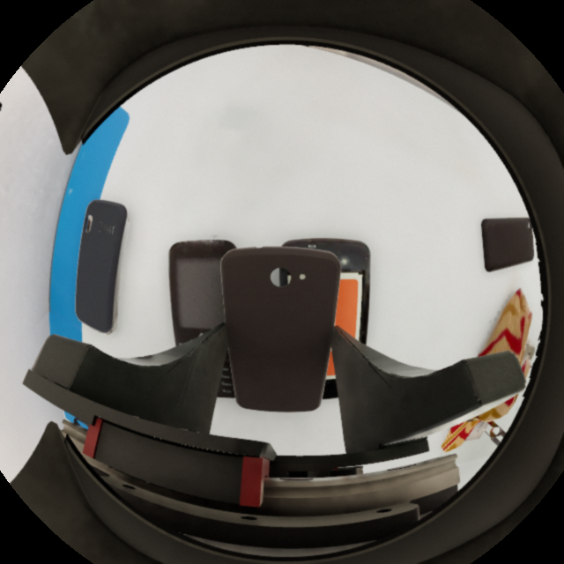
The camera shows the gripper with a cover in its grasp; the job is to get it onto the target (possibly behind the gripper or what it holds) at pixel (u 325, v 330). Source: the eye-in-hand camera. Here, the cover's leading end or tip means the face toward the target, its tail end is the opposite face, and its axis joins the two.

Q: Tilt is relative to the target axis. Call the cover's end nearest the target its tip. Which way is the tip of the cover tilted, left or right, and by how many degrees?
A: Right, 3.6 degrees
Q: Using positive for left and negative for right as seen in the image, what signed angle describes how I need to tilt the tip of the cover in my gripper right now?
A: 3.6°
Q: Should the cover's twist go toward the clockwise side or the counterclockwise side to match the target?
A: counterclockwise
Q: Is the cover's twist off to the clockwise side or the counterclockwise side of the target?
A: clockwise
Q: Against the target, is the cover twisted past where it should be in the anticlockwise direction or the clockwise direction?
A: clockwise
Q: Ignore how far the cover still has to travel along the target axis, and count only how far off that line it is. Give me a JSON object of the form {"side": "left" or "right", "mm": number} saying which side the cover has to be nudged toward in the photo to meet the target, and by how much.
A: {"side": "right", "mm": 34}
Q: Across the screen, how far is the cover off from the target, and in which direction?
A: 34 mm to the left
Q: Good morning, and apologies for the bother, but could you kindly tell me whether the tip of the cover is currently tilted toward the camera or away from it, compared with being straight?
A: Toward
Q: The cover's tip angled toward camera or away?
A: toward
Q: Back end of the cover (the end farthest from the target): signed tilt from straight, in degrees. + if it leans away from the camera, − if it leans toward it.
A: 12.3°
